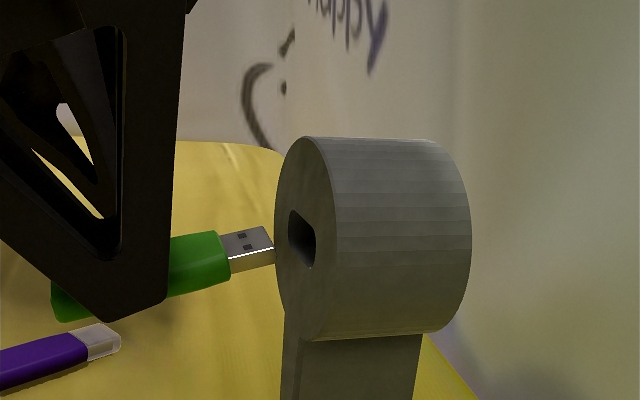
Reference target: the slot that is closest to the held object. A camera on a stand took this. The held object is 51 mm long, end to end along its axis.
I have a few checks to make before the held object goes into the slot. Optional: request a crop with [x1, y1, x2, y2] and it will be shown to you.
[0, 10, 390, 400]
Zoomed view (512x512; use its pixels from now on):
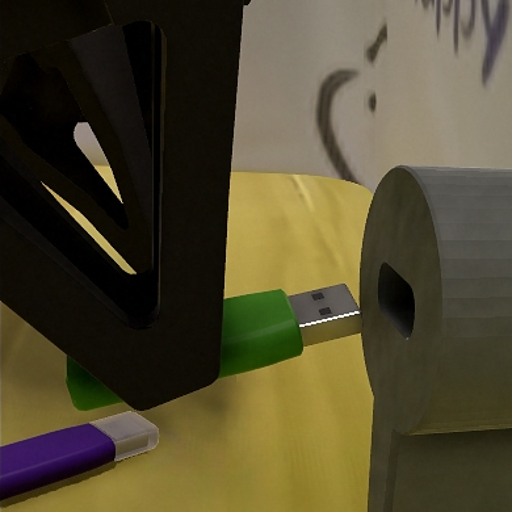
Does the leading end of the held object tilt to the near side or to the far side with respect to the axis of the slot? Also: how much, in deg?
6° to the near side
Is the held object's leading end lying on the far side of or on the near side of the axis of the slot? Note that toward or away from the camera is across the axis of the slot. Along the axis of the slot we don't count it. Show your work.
Leading end at [354, 306], slot at [395, 299]
Gap along the axis ≈ 5.1 mm
Pushed straight in, it lands at [381, 306]
Its miss has a component of 14.0 px to the far side
Scale that way ≈ 1.68 px/mm
Offset = 14.0 / 1.68 = 8.3 mm
Answer: Far side
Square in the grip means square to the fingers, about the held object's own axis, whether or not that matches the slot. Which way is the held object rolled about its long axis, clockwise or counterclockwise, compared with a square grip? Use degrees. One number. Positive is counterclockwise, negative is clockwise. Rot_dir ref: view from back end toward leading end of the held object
-9
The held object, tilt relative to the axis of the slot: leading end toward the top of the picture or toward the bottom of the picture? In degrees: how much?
12° up
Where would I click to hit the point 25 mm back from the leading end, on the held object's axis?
[219, 339]
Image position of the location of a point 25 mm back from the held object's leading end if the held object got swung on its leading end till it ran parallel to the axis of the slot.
[216, 309]
